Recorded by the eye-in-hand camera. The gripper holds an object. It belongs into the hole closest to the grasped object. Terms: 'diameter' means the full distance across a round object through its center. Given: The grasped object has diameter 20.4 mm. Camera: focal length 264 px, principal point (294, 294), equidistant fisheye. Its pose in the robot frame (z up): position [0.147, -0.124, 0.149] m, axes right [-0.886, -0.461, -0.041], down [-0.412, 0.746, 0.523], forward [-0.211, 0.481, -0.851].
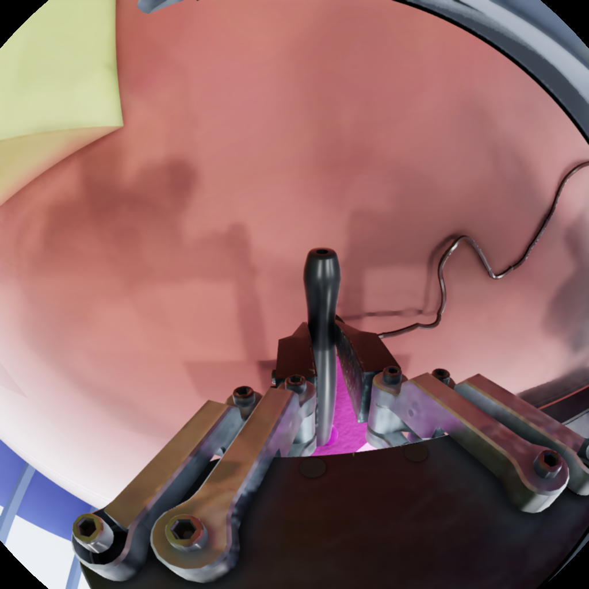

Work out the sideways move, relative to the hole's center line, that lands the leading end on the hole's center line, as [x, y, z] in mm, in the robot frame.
[-4.4, -2.6, -3.6]
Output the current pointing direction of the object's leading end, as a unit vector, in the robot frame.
[-0.50, 0.86, 0.00]
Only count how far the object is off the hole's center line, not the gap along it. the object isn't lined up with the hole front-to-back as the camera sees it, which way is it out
forward, toward the camera
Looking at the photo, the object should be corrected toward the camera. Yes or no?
No
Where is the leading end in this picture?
(317, 435)
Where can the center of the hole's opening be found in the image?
(324, 433)
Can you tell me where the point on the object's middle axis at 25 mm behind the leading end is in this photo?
(318, 419)
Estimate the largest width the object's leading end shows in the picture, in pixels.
26
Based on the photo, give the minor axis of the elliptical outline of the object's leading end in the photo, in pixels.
22
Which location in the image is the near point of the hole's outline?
(323, 446)
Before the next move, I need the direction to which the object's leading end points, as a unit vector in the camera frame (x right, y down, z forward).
[0.05, 0.85, 0.52]
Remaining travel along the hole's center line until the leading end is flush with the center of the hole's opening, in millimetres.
3.5 mm
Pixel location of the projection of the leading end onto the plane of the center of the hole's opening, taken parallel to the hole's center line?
(317, 437)
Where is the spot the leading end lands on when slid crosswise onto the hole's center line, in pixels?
(324, 431)
